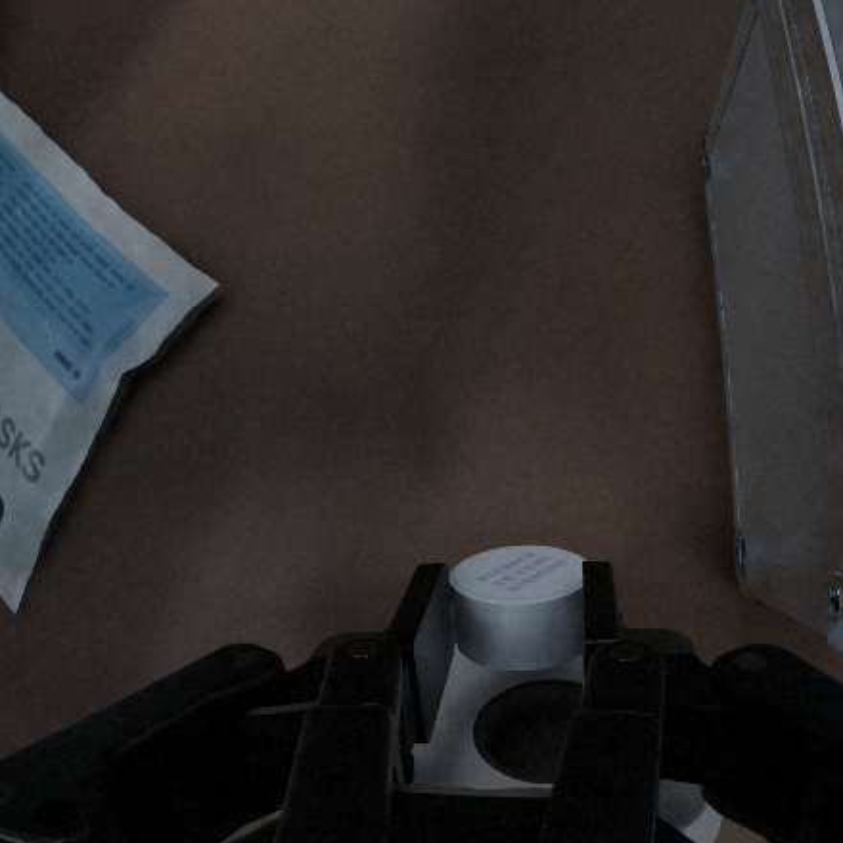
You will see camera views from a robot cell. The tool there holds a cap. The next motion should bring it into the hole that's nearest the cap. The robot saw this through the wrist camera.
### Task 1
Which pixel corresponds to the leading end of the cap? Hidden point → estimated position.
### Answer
[525, 635]

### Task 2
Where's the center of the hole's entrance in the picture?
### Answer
[549, 728]

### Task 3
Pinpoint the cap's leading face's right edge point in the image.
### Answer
[593, 631]

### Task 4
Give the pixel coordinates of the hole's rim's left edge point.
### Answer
[480, 731]

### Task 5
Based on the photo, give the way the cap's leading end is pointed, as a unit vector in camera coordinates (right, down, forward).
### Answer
[0.05, 0.99, 0.13]

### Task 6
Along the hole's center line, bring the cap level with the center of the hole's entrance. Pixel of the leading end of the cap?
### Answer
[531, 730]

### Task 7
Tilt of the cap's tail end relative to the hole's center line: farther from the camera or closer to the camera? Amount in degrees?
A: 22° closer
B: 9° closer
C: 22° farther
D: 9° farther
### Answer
D
